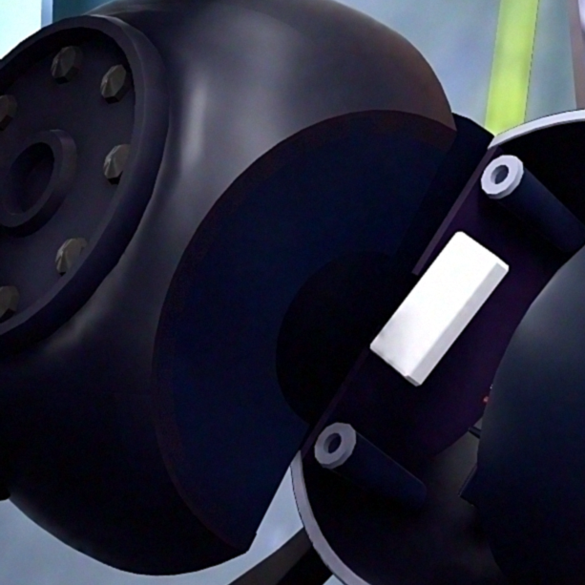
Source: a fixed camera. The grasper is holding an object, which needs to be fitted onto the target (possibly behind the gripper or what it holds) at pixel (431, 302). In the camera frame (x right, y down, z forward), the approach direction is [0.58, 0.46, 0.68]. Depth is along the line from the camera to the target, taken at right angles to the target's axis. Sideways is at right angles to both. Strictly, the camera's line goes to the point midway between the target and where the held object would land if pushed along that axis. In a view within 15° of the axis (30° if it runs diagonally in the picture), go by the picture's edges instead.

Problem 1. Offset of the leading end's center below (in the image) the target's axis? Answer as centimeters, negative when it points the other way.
1.87

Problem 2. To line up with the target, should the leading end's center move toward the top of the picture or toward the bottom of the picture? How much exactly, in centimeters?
Up, 1.87 cm

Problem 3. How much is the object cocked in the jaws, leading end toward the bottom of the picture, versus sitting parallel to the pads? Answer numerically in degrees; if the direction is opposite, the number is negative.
-1

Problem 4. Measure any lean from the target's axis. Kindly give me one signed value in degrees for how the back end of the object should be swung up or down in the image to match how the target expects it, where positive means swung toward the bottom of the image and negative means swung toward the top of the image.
-6°

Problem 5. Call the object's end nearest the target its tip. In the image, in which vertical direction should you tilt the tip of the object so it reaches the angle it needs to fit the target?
Down
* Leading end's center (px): (229, 284)
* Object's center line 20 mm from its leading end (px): (145, 240)
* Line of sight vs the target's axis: 48°

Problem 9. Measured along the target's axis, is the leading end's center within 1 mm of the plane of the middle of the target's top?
No
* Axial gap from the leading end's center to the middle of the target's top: 4.30 cm
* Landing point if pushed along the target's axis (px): (381, 391)
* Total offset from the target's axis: 1.90 cm
